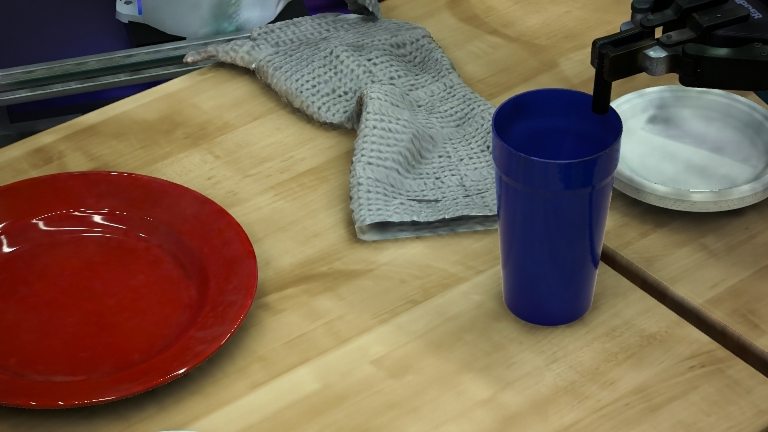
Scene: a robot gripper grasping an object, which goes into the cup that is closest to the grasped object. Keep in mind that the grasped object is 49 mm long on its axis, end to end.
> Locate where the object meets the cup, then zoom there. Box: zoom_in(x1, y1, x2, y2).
zoom_in(348, 0, 768, 420)
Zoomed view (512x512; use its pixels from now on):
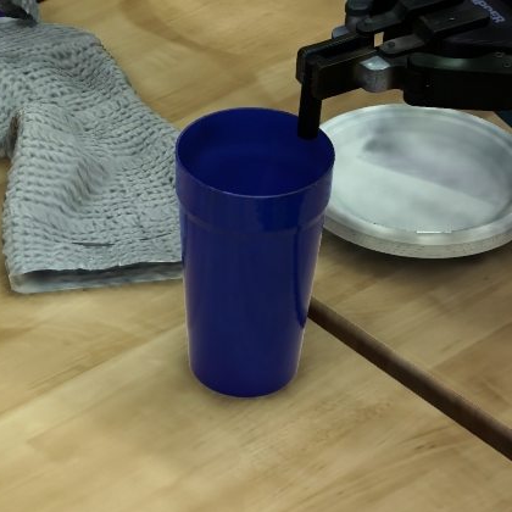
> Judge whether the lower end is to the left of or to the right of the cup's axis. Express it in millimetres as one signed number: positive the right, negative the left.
28.0
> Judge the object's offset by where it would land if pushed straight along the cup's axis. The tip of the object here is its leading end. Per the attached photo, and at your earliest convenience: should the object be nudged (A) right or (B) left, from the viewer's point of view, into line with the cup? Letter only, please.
B
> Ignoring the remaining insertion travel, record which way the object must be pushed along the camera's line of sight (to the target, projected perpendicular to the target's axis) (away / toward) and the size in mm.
Toward, 18.6 mm
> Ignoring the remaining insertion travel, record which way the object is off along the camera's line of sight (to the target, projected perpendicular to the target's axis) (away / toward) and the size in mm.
Away, 18.6 mm
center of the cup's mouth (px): (255,150)
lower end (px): (307,133)
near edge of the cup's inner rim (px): (251,195)
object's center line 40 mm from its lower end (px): (314,72)
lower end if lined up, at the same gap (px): (255,149)
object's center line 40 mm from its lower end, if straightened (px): (311,72)
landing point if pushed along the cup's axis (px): (307,134)
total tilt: 2 deg
